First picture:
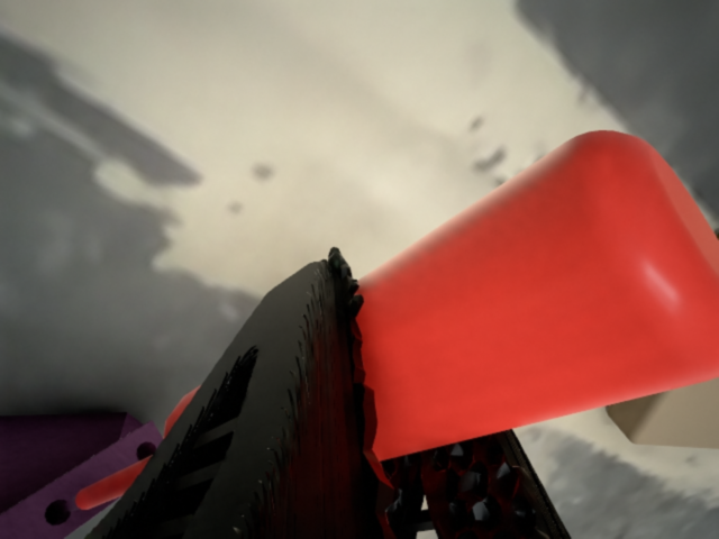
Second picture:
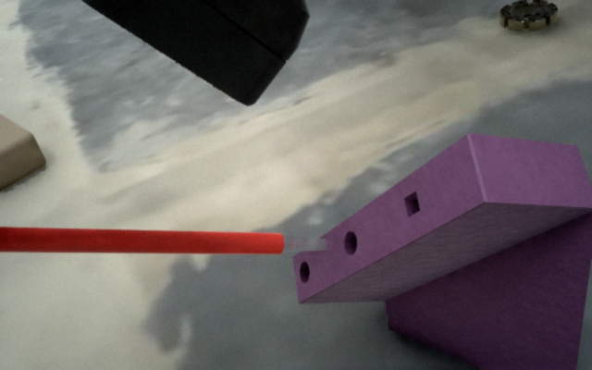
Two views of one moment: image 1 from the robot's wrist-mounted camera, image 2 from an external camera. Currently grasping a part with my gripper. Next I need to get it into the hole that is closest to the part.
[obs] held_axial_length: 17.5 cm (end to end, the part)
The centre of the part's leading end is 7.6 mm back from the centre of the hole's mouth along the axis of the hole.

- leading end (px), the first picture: (71, 505)
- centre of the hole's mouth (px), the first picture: (58, 512)
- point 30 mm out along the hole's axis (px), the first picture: (88, 498)
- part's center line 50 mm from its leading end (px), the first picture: (135, 476)
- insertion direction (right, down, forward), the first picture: [-0.65, 0.43, 0.63]
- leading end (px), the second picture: (324, 244)
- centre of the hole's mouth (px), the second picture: (350, 243)
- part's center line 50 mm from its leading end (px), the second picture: (150, 241)
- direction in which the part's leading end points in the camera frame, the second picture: [0.91, 0.05, 0.42]
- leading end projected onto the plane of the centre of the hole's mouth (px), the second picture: (347, 244)
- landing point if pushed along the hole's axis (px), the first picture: (64, 508)
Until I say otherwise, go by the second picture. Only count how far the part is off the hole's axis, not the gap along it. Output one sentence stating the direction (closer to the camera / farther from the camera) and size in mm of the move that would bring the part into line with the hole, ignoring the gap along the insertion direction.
Move it 1.7 mm closer to the camera.
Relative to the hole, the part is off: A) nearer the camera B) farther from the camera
B
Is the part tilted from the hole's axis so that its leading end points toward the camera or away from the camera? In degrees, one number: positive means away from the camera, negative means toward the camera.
-1.3
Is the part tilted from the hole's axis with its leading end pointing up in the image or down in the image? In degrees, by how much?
down, 0.2°
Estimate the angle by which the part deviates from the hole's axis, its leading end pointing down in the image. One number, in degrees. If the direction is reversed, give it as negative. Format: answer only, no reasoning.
0.2
